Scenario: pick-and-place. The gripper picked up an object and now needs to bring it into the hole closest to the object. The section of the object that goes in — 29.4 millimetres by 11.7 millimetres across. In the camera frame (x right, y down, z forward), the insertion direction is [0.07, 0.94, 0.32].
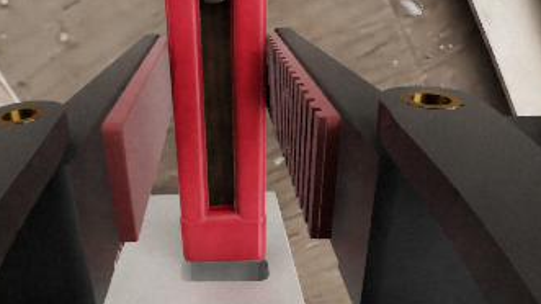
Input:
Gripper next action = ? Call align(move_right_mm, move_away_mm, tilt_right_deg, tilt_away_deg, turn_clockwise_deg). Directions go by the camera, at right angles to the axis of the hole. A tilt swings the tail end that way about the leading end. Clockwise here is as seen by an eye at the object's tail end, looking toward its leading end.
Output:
align(-0.2, -6.3, -1, 1, 1)
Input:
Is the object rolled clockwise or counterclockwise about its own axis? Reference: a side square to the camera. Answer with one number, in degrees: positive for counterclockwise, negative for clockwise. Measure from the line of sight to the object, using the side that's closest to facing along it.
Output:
0
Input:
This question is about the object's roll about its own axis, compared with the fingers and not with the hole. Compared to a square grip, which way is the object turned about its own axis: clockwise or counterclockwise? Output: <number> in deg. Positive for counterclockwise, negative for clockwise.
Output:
0
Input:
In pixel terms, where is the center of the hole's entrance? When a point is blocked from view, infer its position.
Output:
(224, 269)
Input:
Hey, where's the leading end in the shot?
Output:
(224, 255)
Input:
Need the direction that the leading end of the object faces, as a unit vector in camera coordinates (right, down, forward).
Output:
[0.06, 0.94, 0.34]
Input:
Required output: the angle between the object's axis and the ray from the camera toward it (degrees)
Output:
53
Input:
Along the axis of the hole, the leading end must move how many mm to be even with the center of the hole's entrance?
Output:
1.0 mm
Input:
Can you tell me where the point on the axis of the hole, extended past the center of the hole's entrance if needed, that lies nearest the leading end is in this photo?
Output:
(224, 266)
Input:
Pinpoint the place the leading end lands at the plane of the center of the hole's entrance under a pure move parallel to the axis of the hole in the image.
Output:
(224, 257)
